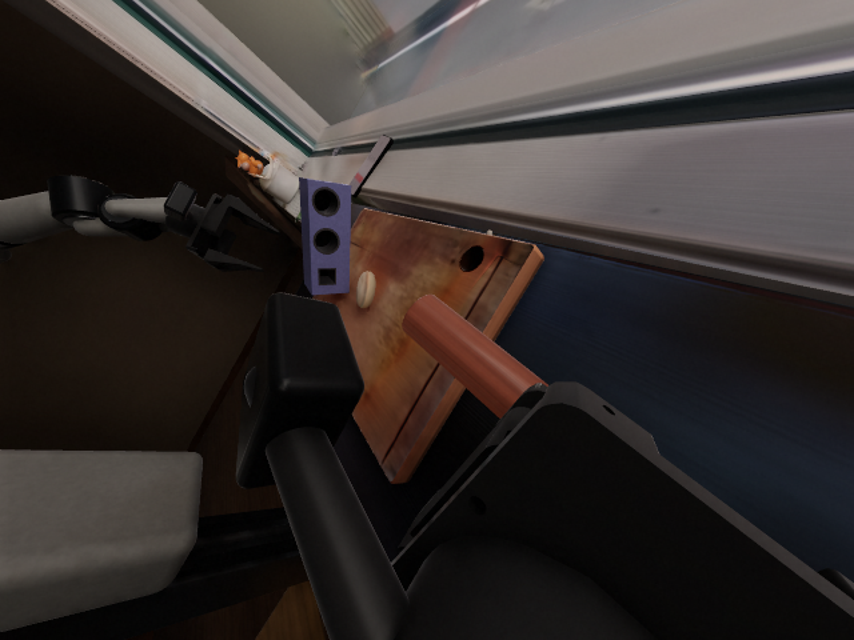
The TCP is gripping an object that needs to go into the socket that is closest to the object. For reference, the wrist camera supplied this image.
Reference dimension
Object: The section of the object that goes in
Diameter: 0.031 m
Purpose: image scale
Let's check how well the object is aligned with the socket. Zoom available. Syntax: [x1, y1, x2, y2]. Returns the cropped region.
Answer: [260, 110, 550, 400]
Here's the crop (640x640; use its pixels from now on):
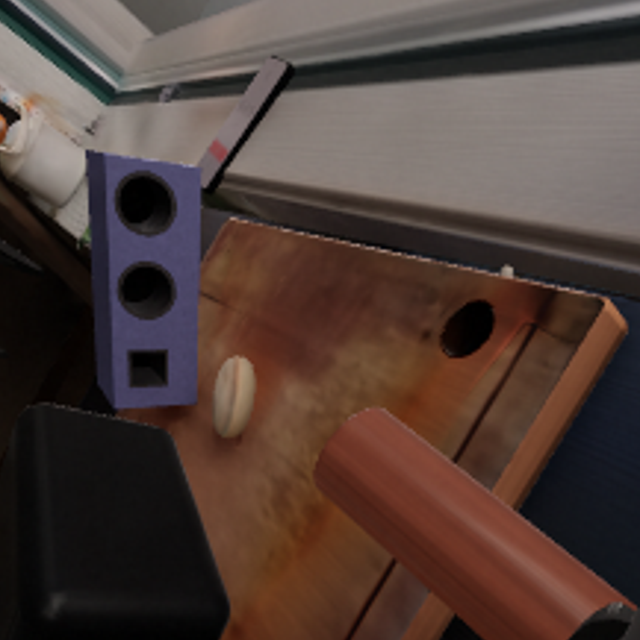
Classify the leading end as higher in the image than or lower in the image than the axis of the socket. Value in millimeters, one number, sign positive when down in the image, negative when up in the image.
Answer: -14.1
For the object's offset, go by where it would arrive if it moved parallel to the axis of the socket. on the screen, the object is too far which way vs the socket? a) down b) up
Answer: b
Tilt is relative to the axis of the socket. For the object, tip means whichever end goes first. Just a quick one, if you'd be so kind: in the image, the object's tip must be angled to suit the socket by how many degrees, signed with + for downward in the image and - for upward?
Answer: +19°
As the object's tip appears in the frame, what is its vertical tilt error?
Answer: Tip tilted up
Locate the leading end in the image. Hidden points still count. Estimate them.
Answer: (349, 447)
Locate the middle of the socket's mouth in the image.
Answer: (147, 291)
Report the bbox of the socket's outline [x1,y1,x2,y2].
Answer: [121, 266, 171, 315]
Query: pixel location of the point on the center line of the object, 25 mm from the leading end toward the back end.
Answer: (410, 498)
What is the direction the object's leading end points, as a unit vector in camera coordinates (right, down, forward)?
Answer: [-0.71, -0.60, 0.38]
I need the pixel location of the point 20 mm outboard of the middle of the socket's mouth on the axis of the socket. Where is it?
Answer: (155, 297)
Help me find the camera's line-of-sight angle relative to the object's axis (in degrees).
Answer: 65
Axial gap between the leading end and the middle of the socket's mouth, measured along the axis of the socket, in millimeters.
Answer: Hard to tell at this size: about 260 to 305 mm. A closer look would settle it.
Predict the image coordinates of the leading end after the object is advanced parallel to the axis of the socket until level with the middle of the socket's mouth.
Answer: (124, 271)
